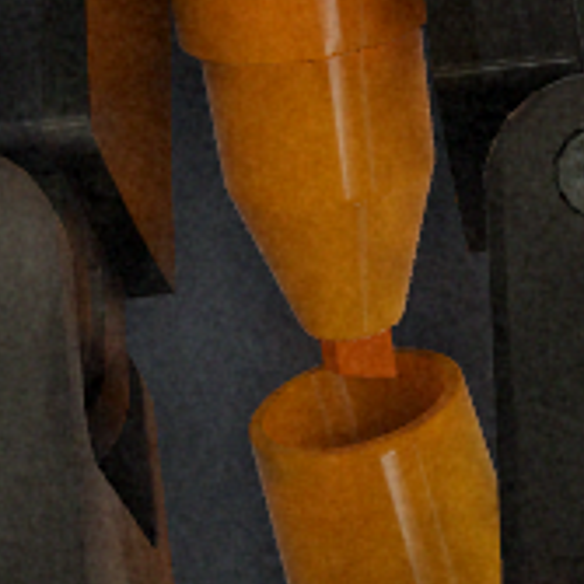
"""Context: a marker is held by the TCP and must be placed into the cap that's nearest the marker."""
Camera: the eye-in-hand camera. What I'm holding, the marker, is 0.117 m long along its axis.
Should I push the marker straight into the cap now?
Not yet. Swing the marker's rear end 7° to the left, pivoting on its leading end. Shift the marker 0.7 cm away from the viewer. Then guide it straight in.
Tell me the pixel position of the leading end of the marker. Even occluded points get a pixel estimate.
(369, 383)
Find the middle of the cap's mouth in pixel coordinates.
(354, 400)
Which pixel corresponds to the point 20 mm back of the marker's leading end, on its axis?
(328, 109)
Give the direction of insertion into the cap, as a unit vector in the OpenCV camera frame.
[0.25, 0.90, 0.37]
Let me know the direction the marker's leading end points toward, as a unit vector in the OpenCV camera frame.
[0.13, 0.92, 0.37]
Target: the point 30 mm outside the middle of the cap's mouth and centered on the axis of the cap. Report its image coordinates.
(239, 11)
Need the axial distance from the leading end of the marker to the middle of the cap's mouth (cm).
0.4 cm
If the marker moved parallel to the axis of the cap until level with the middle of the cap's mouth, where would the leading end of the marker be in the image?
(384, 434)
